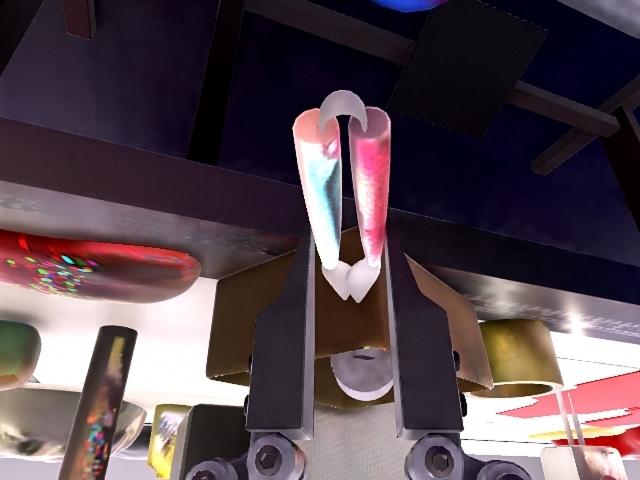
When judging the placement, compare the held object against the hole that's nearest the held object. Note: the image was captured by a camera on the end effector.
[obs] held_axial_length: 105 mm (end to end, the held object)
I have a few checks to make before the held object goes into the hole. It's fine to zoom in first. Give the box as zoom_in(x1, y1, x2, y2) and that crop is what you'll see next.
zoom_in(270, 220, 460, 410)
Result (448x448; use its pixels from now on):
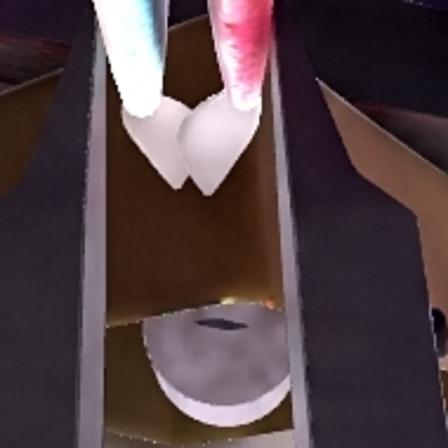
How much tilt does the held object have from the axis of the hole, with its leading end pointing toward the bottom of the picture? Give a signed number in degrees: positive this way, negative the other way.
1
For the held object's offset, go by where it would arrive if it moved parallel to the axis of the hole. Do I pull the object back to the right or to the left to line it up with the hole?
right
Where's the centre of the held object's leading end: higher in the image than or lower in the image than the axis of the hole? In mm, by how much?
0.5 mm lower
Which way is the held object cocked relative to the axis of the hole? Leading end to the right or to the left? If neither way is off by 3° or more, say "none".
none
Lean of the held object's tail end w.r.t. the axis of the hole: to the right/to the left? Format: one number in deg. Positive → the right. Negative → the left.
1
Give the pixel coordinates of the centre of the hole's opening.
(221, 324)
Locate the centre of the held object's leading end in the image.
(192, 191)
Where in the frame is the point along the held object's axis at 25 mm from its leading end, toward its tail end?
(187, 128)
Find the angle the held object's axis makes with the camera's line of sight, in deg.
23
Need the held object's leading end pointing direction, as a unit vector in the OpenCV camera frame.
[0.09, 0.51, 0.85]
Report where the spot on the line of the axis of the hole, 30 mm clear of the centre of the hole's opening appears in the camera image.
(217, 290)
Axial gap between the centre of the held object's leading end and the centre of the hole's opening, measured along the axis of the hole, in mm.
Hard to tell when looking along the axis: probably 79 to 106 mm. A side view would help.
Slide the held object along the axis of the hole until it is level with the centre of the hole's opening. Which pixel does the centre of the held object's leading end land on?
(212, 326)
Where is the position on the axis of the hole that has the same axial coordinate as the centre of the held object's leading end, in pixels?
(205, 188)
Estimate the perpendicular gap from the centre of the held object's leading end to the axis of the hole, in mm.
2.4
